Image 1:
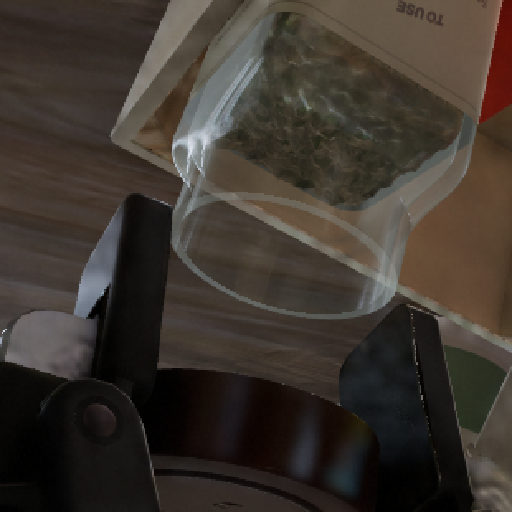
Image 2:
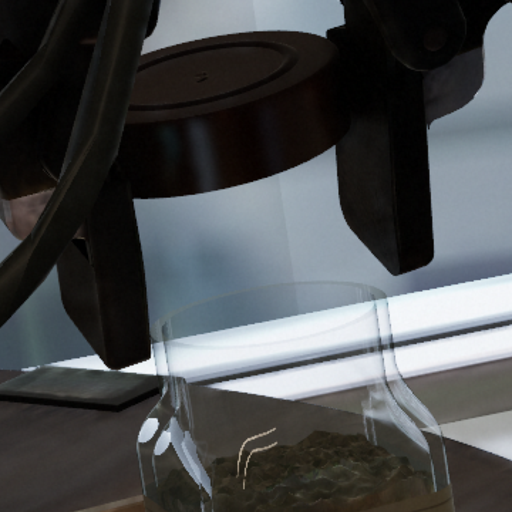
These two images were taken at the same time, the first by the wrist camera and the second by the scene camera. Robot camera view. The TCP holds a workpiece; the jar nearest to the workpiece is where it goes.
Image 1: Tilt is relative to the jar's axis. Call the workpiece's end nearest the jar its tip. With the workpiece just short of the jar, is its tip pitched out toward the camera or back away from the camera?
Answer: Back away from the camera
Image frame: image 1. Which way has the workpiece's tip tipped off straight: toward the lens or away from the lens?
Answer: Away from the lens, by 1.8°.
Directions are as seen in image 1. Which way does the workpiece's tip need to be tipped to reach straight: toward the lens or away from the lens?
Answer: Toward the lens, by 1.8°.
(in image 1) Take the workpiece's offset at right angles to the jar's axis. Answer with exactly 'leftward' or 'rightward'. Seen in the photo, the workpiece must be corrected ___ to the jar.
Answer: leftward
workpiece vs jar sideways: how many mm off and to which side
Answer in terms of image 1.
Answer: 0.9 mm, right
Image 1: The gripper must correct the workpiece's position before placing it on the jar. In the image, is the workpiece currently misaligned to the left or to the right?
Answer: To the right
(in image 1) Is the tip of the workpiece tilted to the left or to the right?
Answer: The tip is tilted to the left.
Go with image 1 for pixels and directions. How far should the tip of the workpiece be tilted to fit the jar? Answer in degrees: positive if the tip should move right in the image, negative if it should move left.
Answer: +6.2°
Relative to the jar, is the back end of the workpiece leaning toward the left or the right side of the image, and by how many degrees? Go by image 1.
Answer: Toward the right side, 6.2 degrees
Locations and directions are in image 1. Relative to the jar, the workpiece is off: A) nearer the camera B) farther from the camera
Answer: B
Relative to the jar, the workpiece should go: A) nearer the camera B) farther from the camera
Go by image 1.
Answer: A
